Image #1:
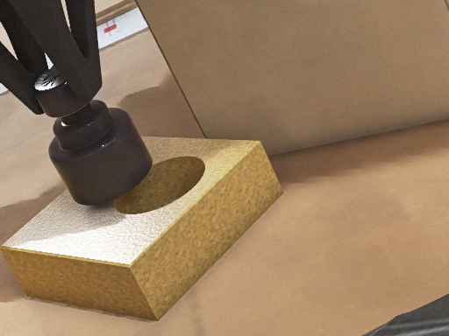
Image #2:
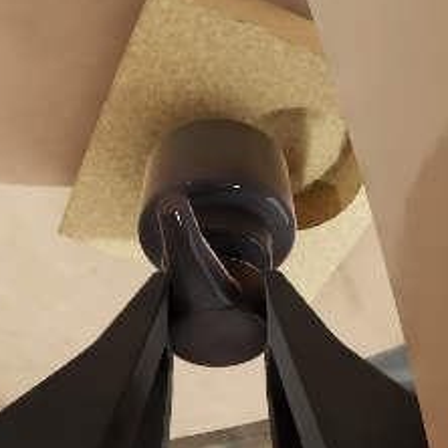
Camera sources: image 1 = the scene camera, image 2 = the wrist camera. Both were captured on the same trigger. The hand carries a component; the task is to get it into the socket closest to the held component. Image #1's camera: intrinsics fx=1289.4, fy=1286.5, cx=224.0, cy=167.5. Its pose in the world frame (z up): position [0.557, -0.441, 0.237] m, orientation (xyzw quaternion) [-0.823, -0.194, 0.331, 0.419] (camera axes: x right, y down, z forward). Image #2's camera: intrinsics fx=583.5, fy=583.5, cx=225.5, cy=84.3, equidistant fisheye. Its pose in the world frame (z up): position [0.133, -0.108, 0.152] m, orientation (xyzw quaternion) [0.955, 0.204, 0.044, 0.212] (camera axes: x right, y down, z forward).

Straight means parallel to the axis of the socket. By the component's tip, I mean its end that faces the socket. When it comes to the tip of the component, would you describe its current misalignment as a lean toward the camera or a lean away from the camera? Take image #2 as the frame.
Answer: Toward
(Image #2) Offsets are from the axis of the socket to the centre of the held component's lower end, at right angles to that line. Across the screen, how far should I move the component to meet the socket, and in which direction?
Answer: 19.3 mm to the right
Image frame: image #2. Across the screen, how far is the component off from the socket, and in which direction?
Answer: 19.3 mm to the left
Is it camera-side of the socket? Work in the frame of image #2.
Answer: Yes.
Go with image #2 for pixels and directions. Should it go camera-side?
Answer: No.
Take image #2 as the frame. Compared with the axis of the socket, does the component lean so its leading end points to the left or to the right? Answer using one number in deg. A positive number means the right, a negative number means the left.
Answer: -1
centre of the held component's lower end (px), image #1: (112, 176)
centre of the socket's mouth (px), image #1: (159, 184)
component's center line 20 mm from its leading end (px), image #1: (89, 136)
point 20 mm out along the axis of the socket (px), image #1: (138, 142)
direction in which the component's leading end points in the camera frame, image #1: [0.38, 0.78, 0.49]
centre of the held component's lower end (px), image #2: (216, 178)
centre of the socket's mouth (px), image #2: (292, 173)
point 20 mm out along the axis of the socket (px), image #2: (300, 221)
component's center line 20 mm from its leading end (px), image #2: (217, 233)
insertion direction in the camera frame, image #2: [0.00, -0.42, 0.91]
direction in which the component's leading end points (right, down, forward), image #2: [-0.02, -0.49, 0.87]
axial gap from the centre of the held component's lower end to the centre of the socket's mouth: 6.4 mm
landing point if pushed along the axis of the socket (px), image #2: (217, 164)
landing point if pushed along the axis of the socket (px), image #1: (118, 189)
